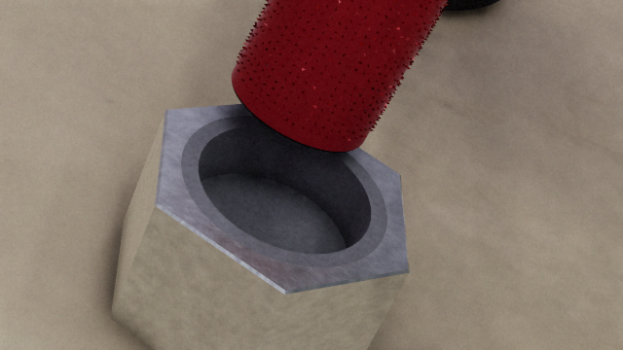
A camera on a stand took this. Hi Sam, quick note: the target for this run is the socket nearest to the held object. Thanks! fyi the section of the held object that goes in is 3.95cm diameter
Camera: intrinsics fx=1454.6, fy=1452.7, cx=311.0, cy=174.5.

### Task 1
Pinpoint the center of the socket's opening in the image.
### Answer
[286, 187]
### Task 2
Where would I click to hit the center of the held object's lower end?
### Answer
[297, 107]
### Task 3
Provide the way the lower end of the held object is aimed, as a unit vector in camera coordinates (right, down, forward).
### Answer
[-0.44, 0.76, 0.47]
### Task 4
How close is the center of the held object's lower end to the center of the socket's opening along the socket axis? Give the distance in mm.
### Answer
7 mm
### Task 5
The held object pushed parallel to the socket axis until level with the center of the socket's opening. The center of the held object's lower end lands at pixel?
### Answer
[288, 126]
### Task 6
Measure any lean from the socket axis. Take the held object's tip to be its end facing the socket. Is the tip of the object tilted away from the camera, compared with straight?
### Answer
No
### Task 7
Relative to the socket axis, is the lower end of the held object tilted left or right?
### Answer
left
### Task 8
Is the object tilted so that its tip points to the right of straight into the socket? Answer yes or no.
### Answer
no
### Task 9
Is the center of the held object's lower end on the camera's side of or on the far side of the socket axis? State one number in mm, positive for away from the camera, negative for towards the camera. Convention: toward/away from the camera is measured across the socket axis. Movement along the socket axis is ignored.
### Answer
24
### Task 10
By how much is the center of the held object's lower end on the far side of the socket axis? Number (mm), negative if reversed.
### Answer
24
